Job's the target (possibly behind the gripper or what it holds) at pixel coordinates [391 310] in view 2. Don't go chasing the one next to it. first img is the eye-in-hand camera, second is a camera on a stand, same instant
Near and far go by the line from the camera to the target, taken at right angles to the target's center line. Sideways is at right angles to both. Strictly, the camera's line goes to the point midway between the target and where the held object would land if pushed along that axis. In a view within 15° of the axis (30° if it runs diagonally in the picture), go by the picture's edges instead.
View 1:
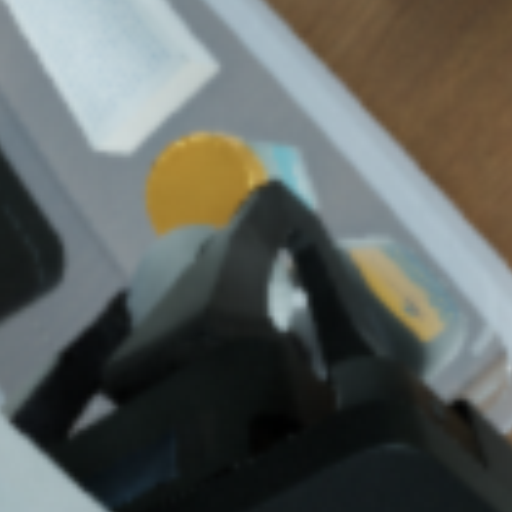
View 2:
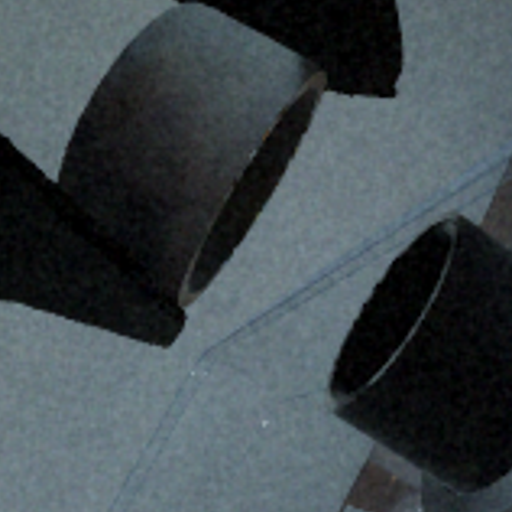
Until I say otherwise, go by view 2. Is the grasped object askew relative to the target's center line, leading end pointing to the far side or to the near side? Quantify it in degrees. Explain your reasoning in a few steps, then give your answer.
If it were straight, the grasped object would be seen about 87° from end-on
It's seen about 98° from end-on
Its rear end leans 98 - 87 = 11° to the far side, so its leading end points to the near side
=> 11 degrees to the near side

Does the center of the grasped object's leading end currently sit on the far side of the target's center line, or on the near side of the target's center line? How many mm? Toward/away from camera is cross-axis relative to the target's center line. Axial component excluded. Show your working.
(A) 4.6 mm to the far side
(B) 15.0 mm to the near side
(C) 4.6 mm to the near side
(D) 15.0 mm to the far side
View 2: leading end at (254, 191), target at (391, 310)
View 1: leading end at (228, 303), target at (270, 360)
Let g be the gap along the axis, d the offset away from view 2's camera, and s the offset downward in view 2
s ≈ -2.5 mm
In view 2 it looks 19.0 mm out along the axis: 0.97 g + 0.26 d = 19.0
In view 1 it looks -14.8 mm across the axis (down is positive): -1.0 d - 0.06 s = -14.8
Solving: g = 15.6 mm, d = 15.0 mm
=> D

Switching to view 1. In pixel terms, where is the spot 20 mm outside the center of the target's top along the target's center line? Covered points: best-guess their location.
(231, 375)

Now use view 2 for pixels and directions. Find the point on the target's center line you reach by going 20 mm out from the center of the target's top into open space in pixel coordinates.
(208, 192)

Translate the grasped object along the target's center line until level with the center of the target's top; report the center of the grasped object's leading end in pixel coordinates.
(375, 269)

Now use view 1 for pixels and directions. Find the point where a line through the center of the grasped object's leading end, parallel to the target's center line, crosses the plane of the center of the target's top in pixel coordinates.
(259, 296)
